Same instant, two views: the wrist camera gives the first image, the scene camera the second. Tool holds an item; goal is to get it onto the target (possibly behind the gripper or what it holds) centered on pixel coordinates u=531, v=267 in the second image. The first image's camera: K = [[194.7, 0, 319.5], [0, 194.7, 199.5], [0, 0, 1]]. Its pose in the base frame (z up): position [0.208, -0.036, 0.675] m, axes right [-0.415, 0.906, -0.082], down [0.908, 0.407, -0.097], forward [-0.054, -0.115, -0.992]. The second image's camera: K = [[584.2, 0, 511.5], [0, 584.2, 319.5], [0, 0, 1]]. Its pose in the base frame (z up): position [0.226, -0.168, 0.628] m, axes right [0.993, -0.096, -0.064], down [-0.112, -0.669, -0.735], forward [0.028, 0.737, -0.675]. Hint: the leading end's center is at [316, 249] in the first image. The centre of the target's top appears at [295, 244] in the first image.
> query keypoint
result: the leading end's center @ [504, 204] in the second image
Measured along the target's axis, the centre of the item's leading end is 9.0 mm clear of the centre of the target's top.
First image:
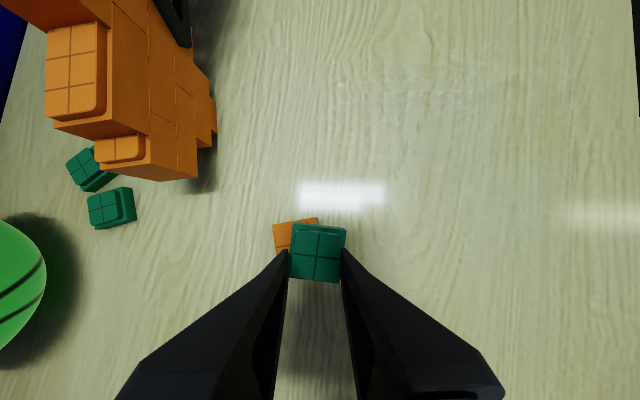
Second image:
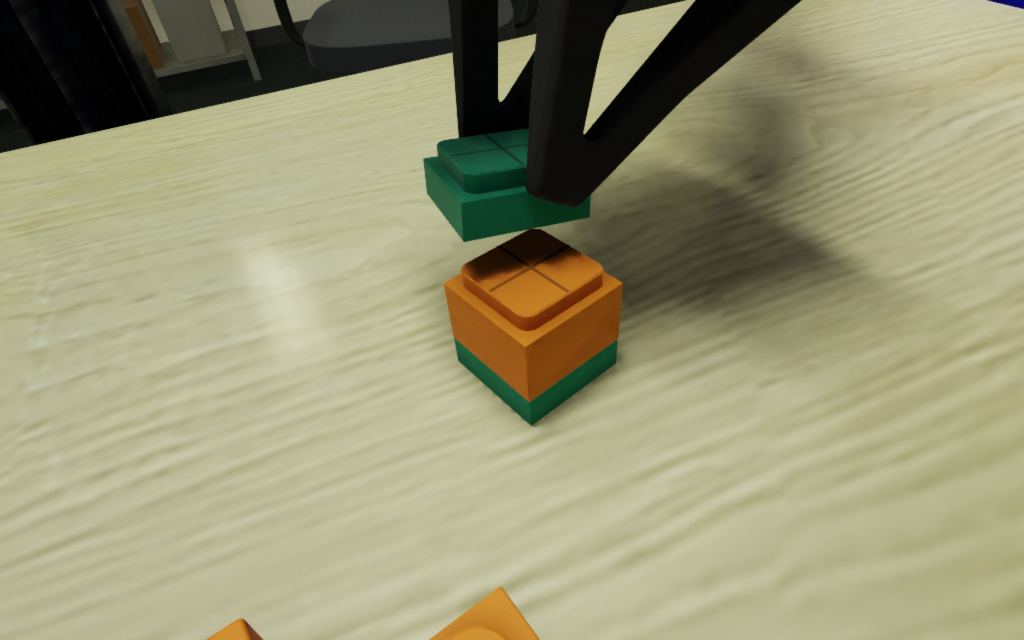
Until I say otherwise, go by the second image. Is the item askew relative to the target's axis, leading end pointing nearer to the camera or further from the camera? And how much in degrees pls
nearer, 8°
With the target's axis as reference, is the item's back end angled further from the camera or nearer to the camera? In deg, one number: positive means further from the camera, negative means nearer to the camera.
+8
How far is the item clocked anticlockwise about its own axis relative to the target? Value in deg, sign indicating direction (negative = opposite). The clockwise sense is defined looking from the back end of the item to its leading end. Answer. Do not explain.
-18
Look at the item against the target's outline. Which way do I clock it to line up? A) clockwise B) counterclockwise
B
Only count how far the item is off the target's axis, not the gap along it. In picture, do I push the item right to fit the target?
Yes
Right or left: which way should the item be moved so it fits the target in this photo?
right
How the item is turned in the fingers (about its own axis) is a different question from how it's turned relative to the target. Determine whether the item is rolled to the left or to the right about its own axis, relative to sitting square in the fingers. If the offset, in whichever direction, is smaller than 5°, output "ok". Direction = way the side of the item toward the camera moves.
left
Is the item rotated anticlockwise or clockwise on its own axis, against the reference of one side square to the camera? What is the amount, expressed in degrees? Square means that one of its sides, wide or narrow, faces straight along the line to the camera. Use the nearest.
anticlockwise, 21°
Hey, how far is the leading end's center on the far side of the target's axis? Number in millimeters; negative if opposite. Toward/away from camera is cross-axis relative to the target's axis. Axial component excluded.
+15
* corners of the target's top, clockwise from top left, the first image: [273, 228], [310, 221], [317, 261], [278, 267]
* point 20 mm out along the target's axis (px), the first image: [287, 248]
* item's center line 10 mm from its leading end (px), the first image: [316, 254]
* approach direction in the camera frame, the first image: [0.08, 0.10, 0.99]
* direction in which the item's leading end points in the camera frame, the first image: [-0.03, -0.01, 1.00]
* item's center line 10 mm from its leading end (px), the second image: [502, 166]
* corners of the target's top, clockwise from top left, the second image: [454, 267], [535, 223], [610, 267], [525, 320]
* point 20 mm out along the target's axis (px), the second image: [527, 195]
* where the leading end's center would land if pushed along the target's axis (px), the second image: [506, 234]
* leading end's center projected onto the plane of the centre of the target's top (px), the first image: [317, 247]
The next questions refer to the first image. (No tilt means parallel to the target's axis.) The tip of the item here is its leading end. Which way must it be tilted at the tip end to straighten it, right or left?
right
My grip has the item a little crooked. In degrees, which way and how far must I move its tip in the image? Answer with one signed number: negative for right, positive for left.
-6°
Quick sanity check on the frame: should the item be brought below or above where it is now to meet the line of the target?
Above
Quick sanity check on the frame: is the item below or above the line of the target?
Below
